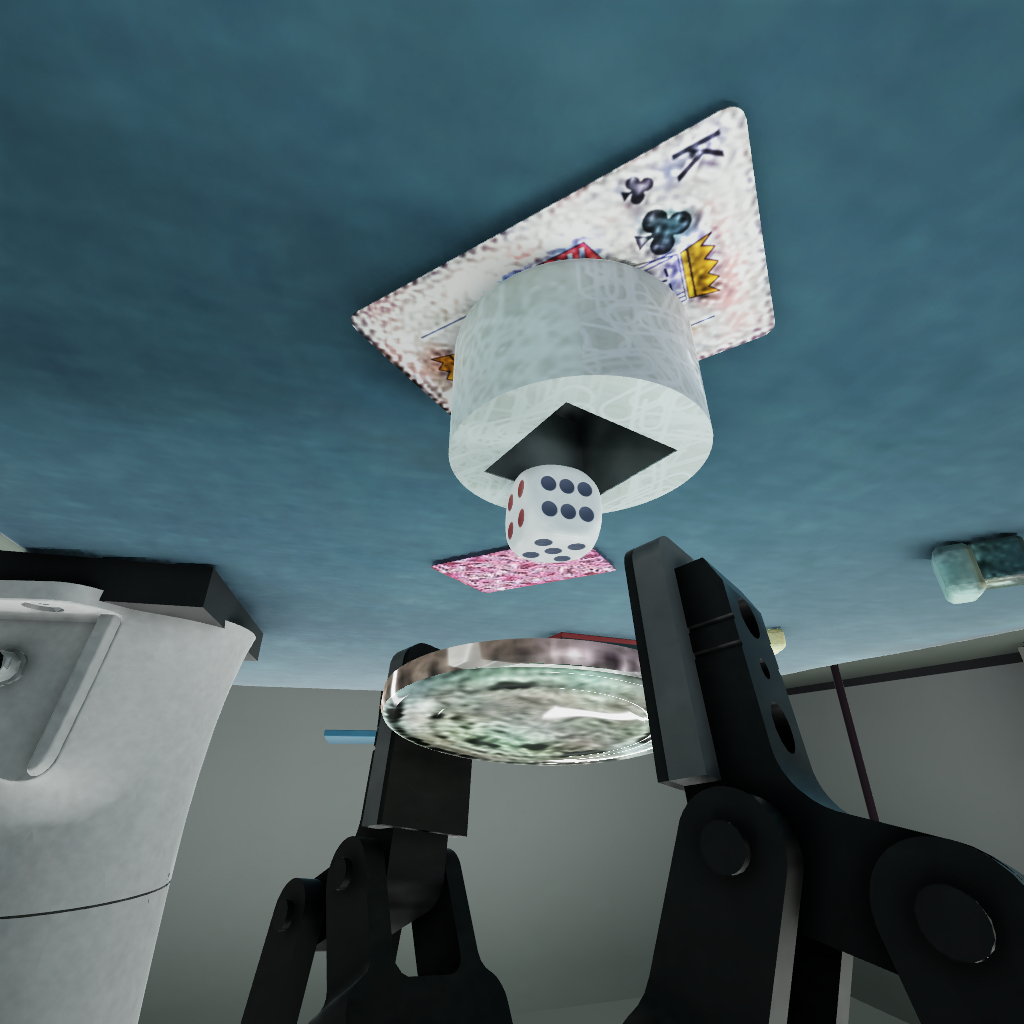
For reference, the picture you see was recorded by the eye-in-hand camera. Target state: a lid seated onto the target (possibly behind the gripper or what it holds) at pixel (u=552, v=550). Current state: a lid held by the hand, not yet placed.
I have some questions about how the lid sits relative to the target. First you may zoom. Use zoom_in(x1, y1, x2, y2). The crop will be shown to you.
zoom_in(340, 390, 820, 870)
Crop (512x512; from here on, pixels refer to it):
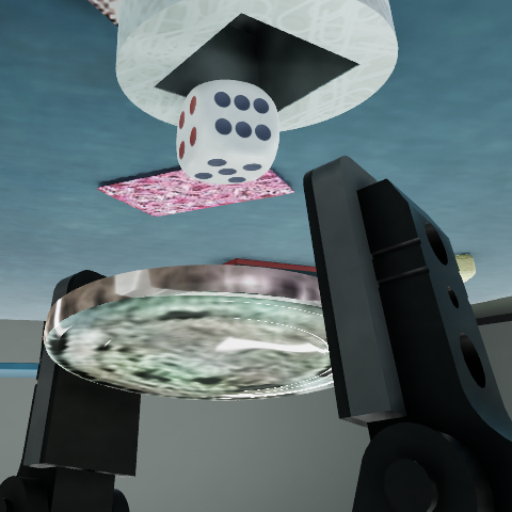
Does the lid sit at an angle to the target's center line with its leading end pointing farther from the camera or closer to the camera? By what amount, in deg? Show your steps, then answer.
If it were straight, the lid would be seen about 85° from end-on
It's seen about 72° from end-on
Its rear end leans 85 - 72 = 13° closer to the camera, so its leading end points farther from the camera
Answer: Farther, 13°
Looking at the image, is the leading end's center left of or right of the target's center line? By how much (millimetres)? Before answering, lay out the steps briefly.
Leading end at (213, 337), target at (226, 171)
Gap along the axis ≈ 32.1 mm
Pushed straight on, it lands at (210, 171)
Its miss has a component of 16.9 px left
Scale that way ≈ 4.85 px/mm
Offset = 16.9 / 4.85 = 3.5 mm
Answer: Left, 3.5 mm
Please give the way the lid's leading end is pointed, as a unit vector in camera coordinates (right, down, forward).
[0.03, -0.78, 0.63]
